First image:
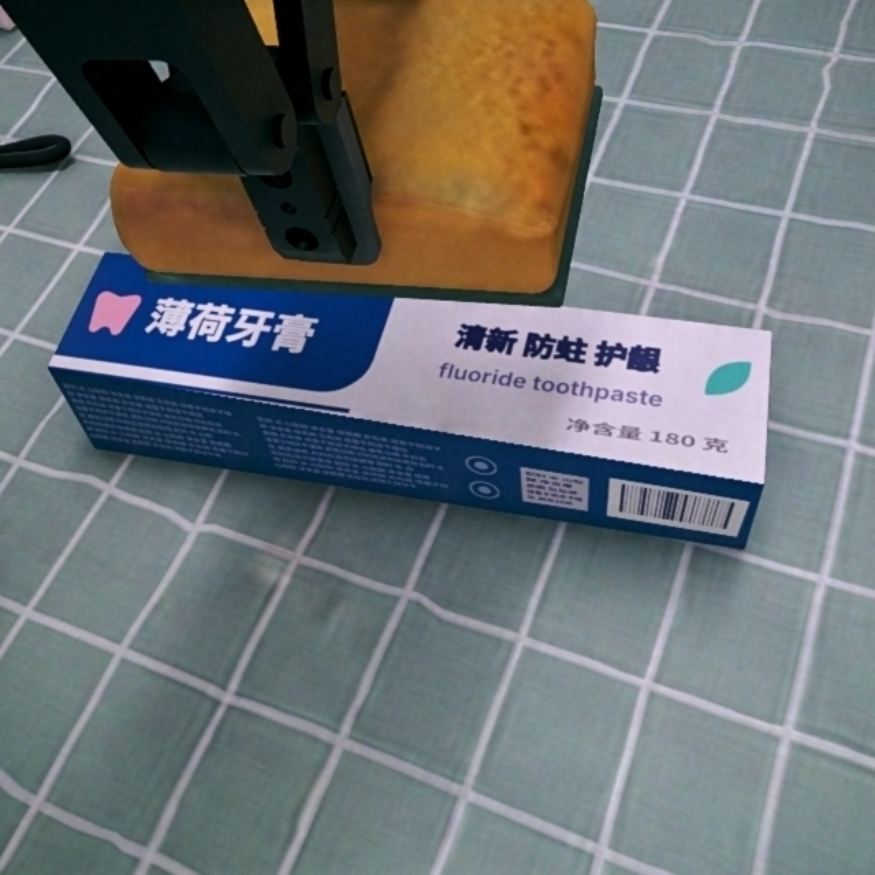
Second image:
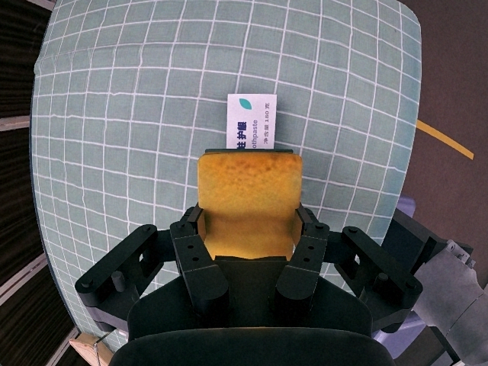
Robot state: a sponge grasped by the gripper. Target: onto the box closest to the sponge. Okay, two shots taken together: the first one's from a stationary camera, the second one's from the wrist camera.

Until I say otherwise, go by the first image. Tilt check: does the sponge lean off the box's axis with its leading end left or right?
right
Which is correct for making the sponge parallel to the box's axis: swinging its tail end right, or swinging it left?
right
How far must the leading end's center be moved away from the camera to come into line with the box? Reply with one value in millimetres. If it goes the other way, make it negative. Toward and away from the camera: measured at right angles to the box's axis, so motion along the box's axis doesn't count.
5.2
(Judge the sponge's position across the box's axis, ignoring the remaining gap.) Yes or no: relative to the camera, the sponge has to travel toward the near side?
No
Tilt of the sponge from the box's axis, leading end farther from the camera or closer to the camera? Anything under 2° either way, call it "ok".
ok
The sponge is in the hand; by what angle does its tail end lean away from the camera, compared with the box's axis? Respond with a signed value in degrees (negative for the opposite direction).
1
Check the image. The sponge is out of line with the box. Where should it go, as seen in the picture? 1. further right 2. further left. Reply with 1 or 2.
2
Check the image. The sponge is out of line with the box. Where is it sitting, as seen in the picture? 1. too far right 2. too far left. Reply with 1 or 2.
1
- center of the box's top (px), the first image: [388, 351]
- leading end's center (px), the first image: [378, 189]
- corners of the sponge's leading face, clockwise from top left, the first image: [236, 97], [603, 95], [564, 310], [148, 286]
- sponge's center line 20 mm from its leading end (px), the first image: [357, 122]
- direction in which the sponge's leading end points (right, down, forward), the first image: [0.18, 0.51, 0.84]
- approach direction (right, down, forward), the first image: [0.13, 0.51, 0.85]
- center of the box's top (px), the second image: [248, 195]
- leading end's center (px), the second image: [248, 208]
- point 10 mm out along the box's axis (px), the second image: [248, 197]
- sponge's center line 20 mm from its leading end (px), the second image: [248, 220]
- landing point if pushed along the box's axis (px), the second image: [248, 186]
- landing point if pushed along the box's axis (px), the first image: [420, 356]
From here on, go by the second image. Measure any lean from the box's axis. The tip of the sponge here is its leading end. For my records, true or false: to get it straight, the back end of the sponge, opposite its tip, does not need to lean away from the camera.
True
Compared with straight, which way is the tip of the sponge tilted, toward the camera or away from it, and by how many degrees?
Toward the camera, 3°
